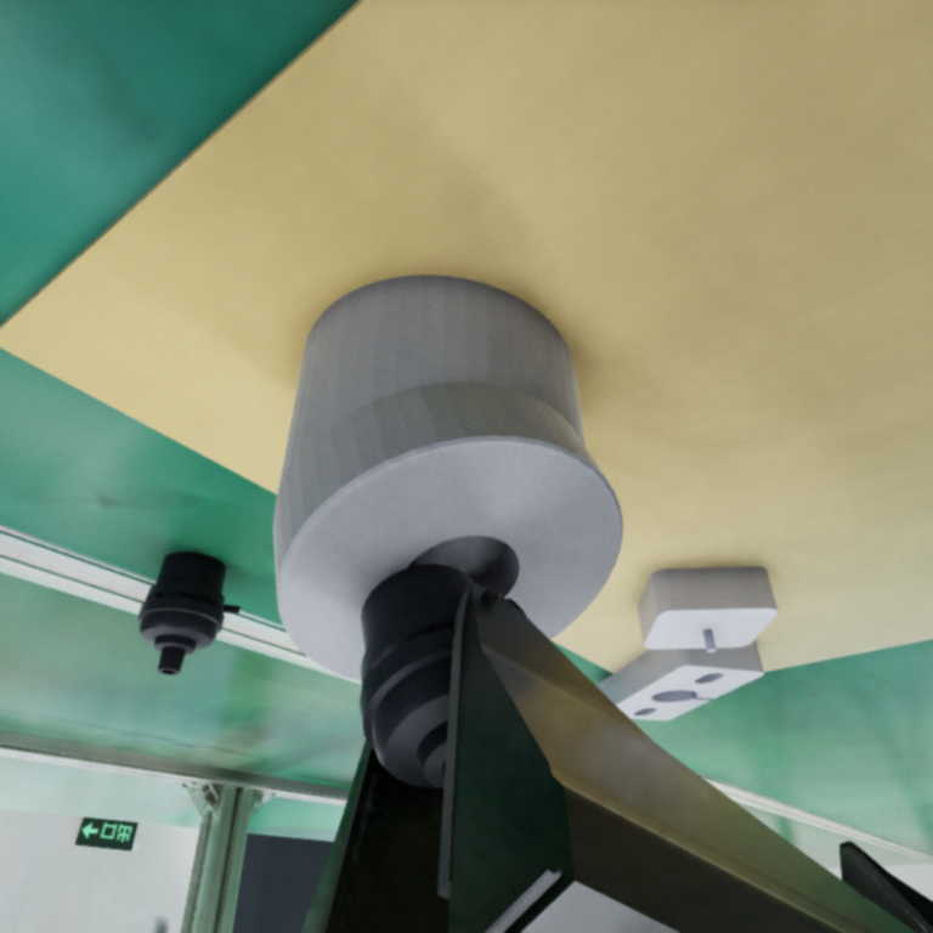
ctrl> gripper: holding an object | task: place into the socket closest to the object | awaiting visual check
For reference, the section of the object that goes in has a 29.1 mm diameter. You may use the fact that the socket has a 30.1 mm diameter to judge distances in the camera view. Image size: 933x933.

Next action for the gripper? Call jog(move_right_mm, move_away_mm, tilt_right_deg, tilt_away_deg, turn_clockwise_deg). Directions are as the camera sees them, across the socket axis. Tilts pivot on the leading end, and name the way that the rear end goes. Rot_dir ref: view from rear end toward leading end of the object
jog(11.0, -1.7, -2, 6, 0)

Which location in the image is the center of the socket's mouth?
(459, 581)

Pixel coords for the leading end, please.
(420, 610)

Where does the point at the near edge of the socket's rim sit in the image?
(449, 539)

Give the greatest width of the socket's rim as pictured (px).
125 px

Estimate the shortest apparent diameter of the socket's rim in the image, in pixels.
80 px

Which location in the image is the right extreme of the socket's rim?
(519, 562)

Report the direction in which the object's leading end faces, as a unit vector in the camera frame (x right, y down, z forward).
[-0.27, -0.52, 0.81]

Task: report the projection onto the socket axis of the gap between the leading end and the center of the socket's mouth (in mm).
4 mm

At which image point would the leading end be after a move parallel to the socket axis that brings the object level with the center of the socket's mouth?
(417, 599)

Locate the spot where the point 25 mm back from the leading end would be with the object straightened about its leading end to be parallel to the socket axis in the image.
(445, 703)
